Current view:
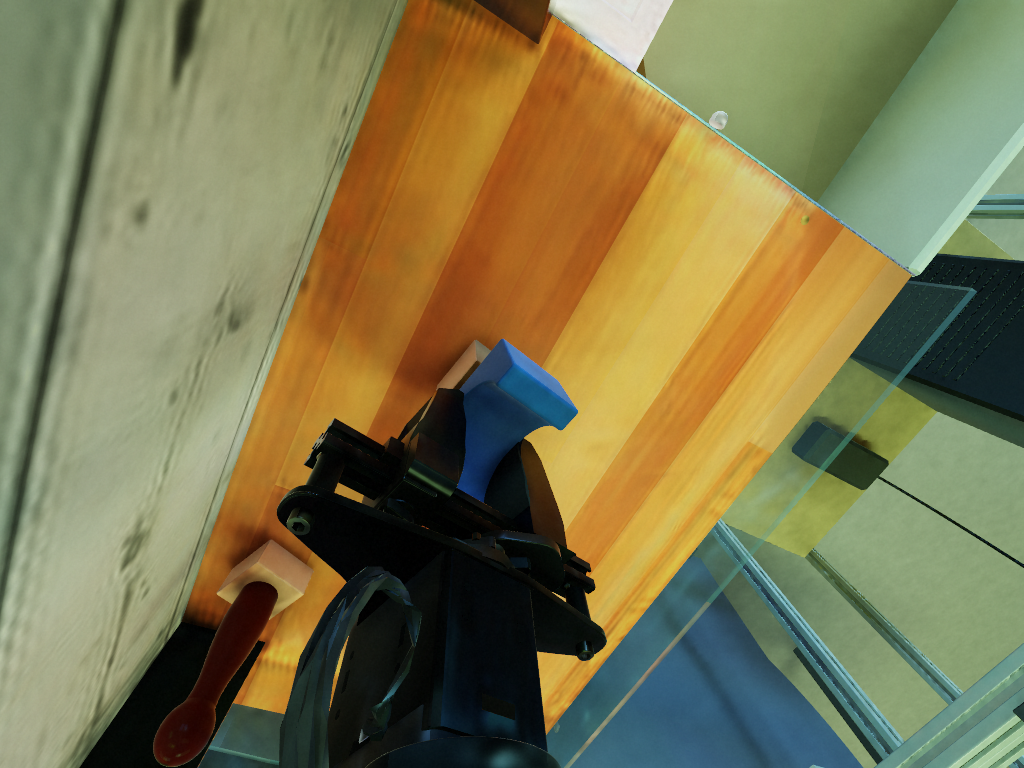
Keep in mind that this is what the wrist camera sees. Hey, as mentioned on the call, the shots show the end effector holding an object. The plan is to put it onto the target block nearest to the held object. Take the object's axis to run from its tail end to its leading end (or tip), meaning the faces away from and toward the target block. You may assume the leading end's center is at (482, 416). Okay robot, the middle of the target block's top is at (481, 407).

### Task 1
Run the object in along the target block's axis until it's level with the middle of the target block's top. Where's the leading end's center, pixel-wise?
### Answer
(482, 412)
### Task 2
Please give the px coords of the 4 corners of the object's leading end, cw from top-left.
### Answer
(501, 336), (558, 380), (465, 485), (407, 451)
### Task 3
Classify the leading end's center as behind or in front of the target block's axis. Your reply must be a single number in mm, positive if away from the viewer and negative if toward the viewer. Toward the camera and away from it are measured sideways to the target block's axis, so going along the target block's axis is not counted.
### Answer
2.1
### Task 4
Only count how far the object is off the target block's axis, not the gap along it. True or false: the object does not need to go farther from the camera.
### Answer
True
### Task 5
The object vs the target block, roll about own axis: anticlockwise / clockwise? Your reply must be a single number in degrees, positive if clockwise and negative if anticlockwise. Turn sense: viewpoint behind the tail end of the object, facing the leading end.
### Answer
0
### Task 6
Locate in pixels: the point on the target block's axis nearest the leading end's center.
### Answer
(482, 411)
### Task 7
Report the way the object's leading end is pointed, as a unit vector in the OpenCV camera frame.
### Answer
[-0.17, -0.38, 0.91]
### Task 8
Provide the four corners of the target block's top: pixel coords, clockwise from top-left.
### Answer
(476, 358), (532, 401), (486, 452), (430, 413)
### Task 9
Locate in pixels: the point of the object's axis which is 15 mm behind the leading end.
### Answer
(487, 434)
